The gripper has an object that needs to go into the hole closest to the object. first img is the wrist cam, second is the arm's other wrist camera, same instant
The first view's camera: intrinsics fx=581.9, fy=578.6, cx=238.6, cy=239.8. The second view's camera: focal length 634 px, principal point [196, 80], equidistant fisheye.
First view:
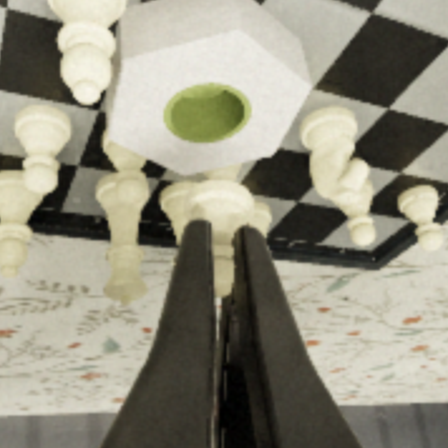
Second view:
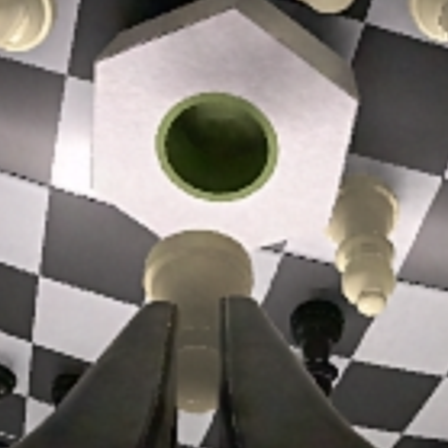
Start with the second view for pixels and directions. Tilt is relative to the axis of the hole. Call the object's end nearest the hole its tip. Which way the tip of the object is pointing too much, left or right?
It points too much to the left.

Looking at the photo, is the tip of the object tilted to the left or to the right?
To the left.

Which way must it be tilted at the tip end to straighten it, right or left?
right

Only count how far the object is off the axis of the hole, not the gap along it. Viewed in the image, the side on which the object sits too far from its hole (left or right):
Right

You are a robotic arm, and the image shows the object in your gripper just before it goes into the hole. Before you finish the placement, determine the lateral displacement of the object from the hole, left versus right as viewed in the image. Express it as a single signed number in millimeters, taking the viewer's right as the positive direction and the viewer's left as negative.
+2 mm

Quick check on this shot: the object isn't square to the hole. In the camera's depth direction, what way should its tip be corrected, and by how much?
Away from the camera, 5°

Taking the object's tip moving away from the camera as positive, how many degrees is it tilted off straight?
-5°

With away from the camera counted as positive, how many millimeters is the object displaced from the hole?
4 mm

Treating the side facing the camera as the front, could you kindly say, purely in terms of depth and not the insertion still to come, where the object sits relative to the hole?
Behind it
